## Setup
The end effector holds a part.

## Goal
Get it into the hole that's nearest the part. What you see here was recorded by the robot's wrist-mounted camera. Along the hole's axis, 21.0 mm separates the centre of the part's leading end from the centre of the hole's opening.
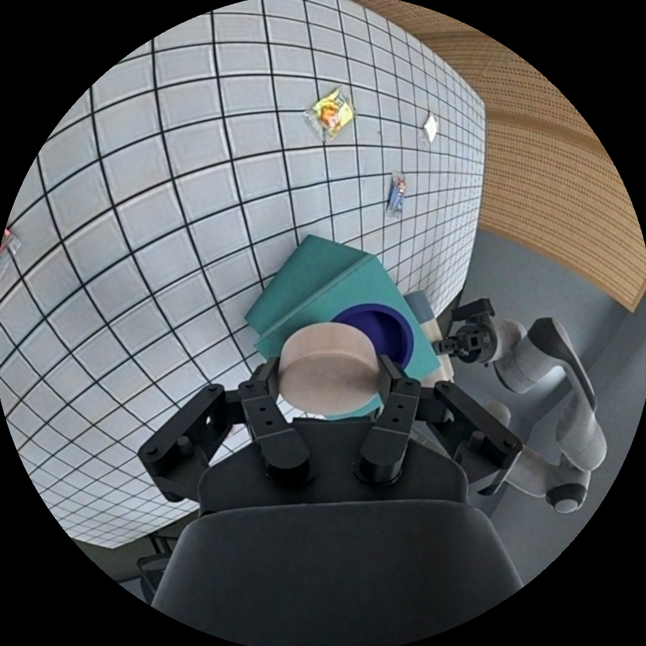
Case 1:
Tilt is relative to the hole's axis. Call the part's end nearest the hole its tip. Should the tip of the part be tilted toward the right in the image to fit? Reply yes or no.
no

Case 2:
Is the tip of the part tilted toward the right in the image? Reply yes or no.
yes

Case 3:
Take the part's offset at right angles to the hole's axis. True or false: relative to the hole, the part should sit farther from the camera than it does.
True

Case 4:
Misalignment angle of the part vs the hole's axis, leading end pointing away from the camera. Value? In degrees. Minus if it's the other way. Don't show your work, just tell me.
-15

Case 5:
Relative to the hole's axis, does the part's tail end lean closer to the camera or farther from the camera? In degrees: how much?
farther, 15°
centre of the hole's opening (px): (367, 351)
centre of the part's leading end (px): (328, 359)
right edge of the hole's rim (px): (407, 340)
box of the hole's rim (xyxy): [325, 310, 407, 385]
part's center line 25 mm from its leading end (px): (329, 388)
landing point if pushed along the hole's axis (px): (327, 346)
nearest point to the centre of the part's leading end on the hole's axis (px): (373, 364)
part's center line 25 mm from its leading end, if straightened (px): (329, 380)
